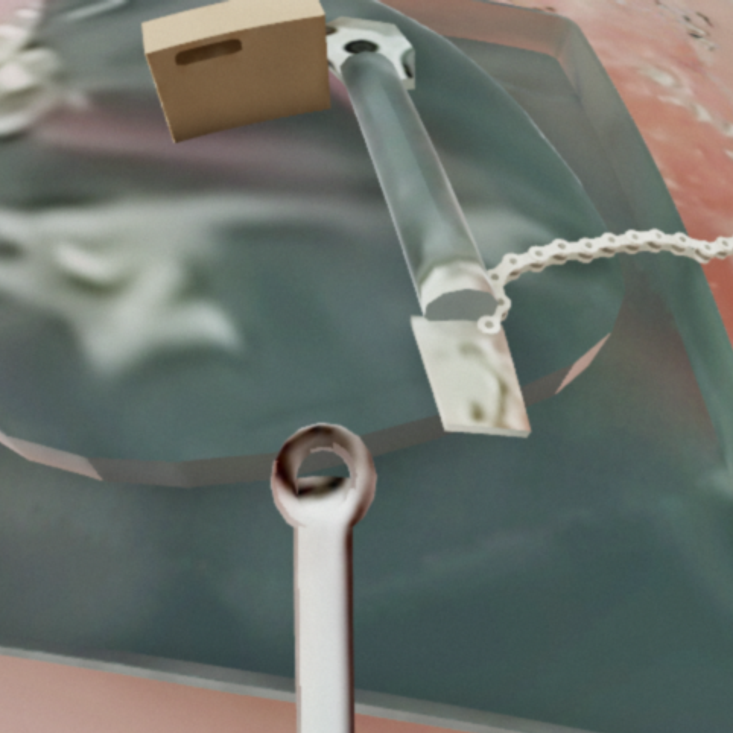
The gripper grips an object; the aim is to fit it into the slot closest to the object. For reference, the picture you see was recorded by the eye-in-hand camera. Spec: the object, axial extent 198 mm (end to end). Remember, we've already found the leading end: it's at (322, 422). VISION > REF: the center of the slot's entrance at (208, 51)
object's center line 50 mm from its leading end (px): (322, 617)
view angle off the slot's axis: 32°
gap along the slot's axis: 202.2 mm
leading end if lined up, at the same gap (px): (299, 450)
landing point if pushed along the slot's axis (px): (222, 23)
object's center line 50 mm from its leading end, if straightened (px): (368, 607)

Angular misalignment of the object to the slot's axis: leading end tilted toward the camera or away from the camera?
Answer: toward

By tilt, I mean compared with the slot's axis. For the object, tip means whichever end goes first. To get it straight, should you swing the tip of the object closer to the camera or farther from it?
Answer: farther

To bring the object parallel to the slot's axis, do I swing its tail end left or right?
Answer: right

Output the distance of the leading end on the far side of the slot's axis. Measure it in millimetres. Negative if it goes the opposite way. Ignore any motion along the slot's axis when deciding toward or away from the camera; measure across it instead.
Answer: -13.3

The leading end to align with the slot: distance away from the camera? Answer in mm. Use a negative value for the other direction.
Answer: 13.3
